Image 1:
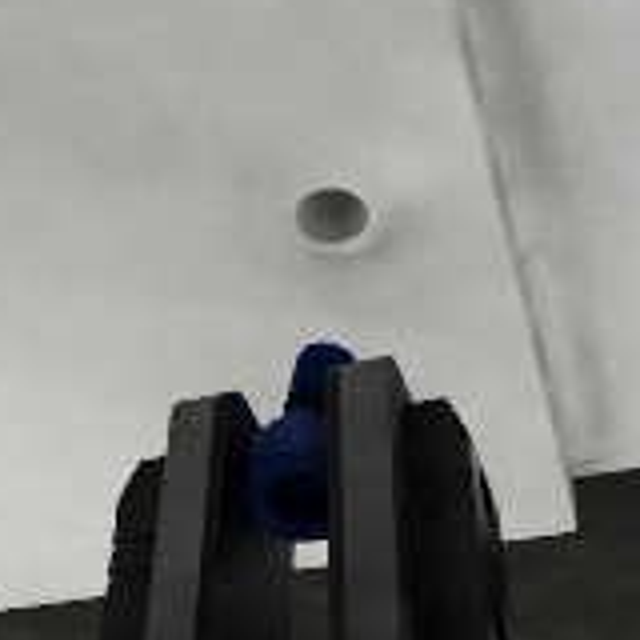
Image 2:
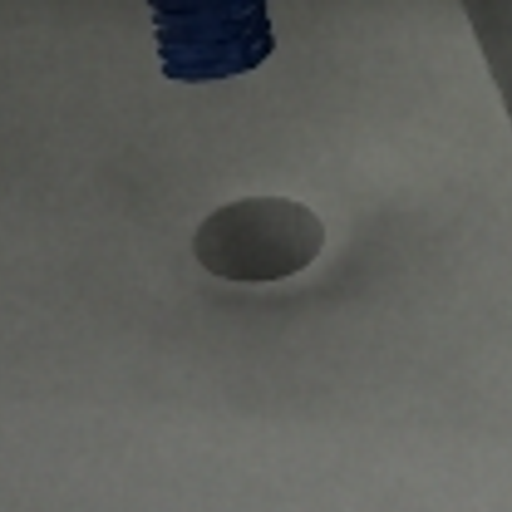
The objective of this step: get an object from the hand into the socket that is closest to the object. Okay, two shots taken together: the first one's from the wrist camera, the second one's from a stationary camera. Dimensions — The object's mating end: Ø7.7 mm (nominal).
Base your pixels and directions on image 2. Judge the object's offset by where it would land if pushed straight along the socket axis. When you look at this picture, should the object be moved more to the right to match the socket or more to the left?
right
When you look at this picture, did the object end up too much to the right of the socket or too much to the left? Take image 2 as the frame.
left
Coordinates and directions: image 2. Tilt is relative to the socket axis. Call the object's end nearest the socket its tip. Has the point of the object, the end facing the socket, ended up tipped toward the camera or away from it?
Toward the camera
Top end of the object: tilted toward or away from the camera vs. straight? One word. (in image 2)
away
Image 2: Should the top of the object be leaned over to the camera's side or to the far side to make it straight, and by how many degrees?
To the camera's side, 18 degrees.
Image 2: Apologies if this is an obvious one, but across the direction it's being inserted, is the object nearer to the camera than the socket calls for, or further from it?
nearer
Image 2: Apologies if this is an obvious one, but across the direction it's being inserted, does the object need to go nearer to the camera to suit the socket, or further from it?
further
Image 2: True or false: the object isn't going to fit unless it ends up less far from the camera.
False
